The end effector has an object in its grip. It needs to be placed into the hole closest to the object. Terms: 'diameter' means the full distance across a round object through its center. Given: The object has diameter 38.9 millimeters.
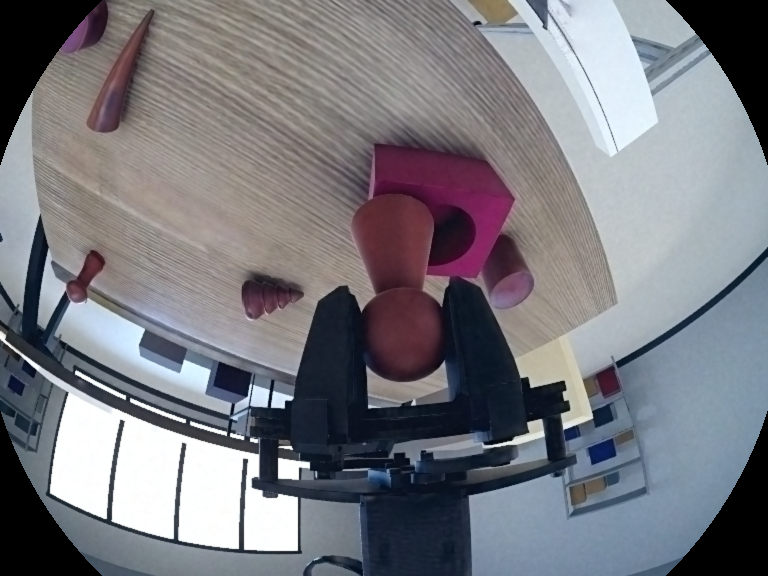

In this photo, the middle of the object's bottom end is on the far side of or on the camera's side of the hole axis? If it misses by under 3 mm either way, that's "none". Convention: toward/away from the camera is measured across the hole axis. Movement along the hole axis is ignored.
Camera's side

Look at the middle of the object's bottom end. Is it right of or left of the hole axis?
Left

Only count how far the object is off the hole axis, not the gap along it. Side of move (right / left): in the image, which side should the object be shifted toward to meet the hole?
Right

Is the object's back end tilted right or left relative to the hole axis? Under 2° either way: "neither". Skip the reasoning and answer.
neither

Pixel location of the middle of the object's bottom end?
[392, 227]

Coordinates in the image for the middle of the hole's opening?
[437, 237]

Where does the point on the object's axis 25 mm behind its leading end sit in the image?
[396, 266]

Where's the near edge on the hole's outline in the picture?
[433, 204]

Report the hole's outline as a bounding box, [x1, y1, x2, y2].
[397, 204, 476, 265]

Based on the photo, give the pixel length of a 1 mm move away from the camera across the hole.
1.5

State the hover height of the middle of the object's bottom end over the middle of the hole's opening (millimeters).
2.5

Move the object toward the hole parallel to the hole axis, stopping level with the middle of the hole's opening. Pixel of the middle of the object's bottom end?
[392, 224]
